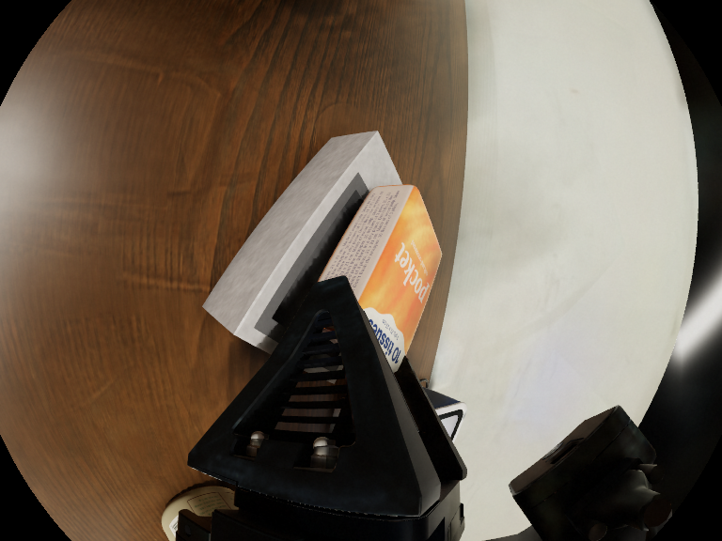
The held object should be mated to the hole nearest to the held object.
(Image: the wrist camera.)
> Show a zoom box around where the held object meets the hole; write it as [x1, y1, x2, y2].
[200, 90, 560, 450]
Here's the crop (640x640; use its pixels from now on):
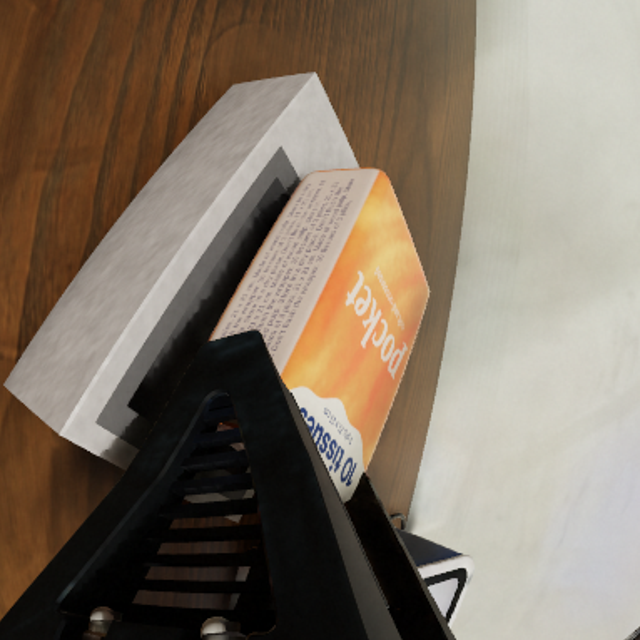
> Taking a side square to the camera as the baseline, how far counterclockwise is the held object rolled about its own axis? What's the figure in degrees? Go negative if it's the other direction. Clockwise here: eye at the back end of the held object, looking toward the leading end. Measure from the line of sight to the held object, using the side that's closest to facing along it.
-27
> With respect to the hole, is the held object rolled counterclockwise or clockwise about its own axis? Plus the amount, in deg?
0 deg
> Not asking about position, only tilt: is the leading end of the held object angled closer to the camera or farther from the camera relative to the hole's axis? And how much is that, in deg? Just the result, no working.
1 deg closer
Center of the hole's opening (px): (257, 336)
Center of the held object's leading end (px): (285, 331)
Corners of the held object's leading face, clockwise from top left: (297, 175), (358, 286), (274, 475), (169, 401)
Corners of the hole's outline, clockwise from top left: (276, 175), (343, 291), (241, 479), (125, 407)
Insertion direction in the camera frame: [-0.78, -0.19, 0.59]
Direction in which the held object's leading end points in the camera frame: [-0.81, -0.13, 0.58]
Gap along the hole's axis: 9.6 mm
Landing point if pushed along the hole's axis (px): (259, 324)
